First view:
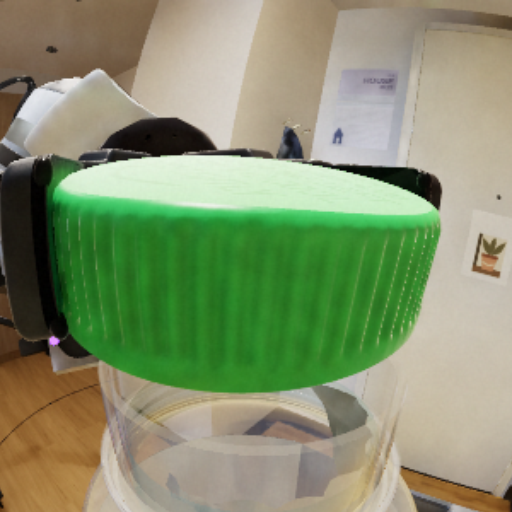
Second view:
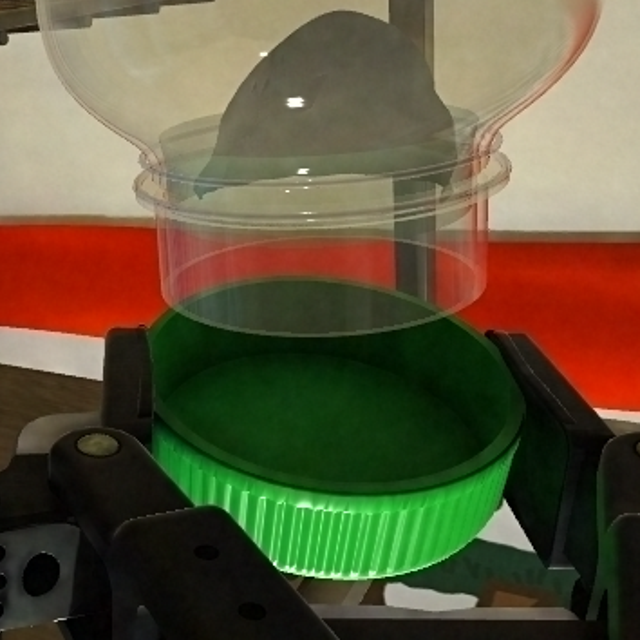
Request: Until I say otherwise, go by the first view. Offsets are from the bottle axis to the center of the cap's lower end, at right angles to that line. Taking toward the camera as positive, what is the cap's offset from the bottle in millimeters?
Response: -6 mm
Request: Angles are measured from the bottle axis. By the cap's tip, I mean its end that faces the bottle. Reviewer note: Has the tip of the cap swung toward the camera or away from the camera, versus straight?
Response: The tip has swung 12° away from the camera.
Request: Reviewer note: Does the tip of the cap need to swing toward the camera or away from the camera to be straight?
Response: The tip needs to swing 12° toward the camera.
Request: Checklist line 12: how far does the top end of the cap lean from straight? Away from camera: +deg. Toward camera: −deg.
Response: -12°
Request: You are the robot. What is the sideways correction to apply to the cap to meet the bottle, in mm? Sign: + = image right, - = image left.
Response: +3 mm
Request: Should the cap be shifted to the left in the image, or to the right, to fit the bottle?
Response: It should be shifted to the right.
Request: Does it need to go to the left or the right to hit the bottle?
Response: right
